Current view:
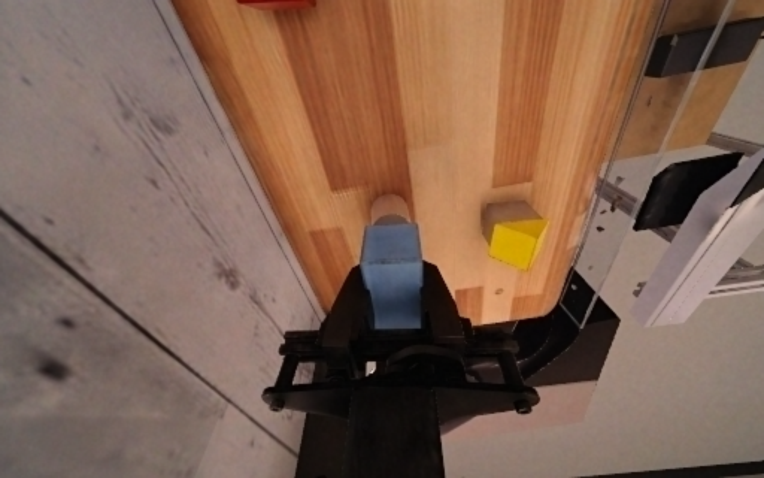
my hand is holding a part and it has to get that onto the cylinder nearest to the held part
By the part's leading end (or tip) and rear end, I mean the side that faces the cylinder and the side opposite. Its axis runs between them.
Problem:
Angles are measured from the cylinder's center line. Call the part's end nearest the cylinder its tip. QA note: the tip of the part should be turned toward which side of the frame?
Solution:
Left
